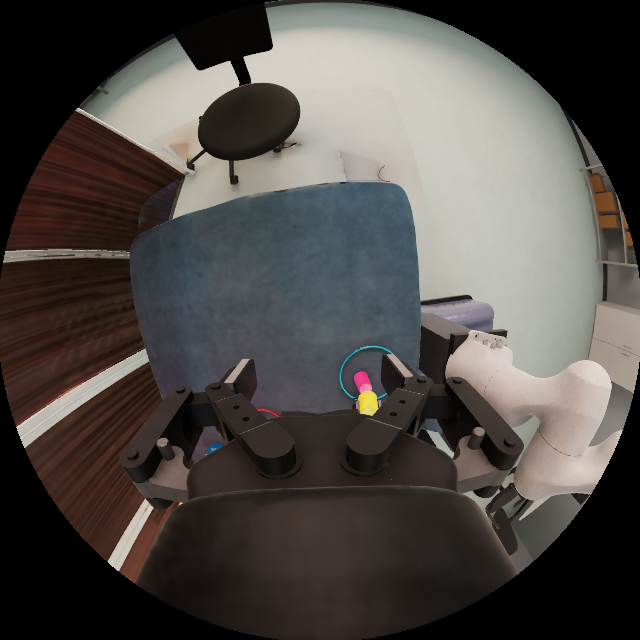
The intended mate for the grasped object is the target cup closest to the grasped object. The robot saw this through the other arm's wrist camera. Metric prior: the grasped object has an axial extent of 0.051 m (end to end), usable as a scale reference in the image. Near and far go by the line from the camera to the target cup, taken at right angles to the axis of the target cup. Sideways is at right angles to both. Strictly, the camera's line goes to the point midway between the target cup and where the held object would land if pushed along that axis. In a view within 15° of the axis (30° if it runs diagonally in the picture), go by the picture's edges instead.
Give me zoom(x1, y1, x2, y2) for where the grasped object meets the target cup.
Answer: zoom(310, 350, 410, 450)
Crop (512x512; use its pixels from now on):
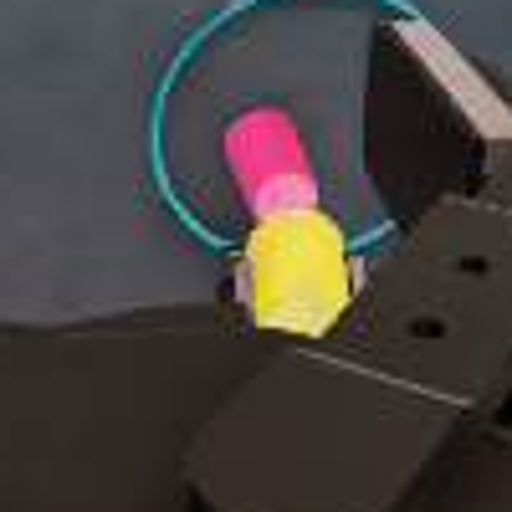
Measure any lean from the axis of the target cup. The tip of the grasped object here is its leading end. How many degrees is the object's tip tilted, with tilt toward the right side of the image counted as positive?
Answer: 8.0°
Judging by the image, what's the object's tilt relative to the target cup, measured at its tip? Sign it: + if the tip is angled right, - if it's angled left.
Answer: 8.0°
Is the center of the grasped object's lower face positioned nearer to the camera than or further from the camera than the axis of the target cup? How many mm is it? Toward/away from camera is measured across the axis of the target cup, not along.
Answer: Hard to tell from this view: probably between 7.0 mm nearer and 4.0 mm further. I'd look again from closer, or from another side.
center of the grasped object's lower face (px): [295, 249]
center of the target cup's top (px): [285, 202]
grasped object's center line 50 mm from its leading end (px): [303, 324]
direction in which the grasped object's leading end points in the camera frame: [0.13, -0.22, 0.97]
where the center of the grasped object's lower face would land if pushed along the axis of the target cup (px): [278, 207]
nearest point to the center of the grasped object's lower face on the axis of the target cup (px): [302, 243]
